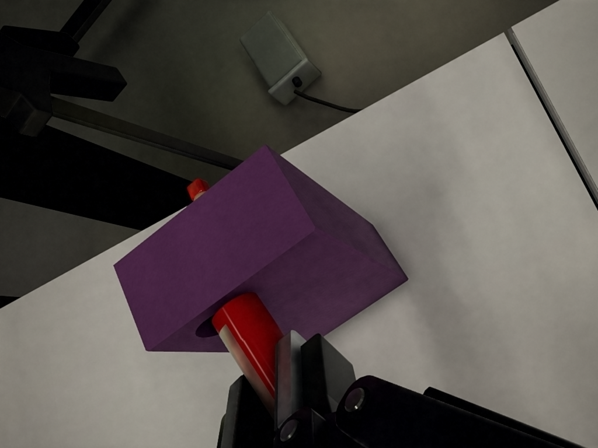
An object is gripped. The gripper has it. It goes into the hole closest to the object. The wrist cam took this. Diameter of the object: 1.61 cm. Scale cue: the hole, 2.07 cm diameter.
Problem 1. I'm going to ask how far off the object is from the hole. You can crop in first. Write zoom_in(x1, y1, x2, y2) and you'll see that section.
zoom_in(150, 240, 320, 410)
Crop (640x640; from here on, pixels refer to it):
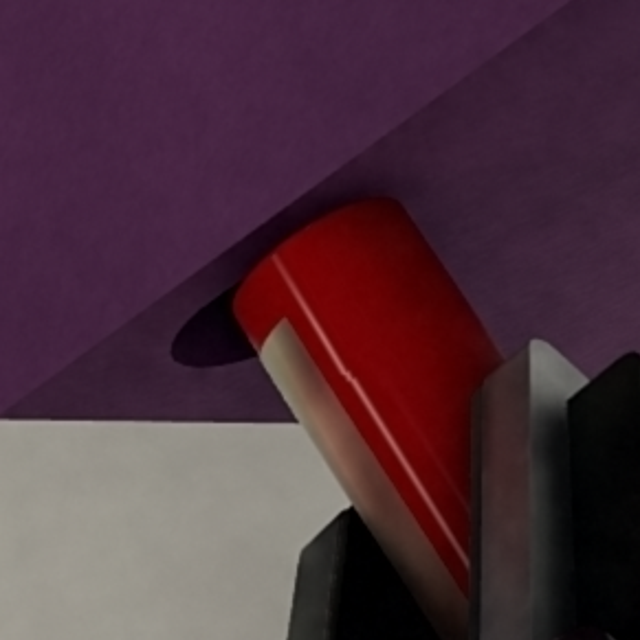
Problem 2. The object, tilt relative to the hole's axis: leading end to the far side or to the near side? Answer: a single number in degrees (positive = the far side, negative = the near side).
0
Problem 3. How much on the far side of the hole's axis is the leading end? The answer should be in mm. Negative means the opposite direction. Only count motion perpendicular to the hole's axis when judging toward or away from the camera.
-11
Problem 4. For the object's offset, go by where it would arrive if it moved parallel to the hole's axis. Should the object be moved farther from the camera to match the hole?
Yes
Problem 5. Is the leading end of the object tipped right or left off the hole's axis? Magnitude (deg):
7° left
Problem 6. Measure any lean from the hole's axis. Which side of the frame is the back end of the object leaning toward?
Right
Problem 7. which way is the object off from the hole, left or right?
right
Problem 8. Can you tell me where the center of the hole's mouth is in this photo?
(284,304)
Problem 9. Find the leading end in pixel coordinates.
(317,256)
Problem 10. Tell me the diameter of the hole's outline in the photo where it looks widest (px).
245
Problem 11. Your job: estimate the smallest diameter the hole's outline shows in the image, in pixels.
78
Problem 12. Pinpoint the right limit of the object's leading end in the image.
(400,203)
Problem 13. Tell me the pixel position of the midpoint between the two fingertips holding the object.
(508,507)
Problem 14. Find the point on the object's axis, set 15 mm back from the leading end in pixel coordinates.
(415,406)
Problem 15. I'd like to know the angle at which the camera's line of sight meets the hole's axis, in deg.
71
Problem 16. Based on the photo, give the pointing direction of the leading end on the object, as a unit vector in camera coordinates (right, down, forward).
[-0.56, -0.73, 0.38]
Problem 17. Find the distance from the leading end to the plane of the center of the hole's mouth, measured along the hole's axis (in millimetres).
1
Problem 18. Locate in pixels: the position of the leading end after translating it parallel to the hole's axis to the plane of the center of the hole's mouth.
(310,242)
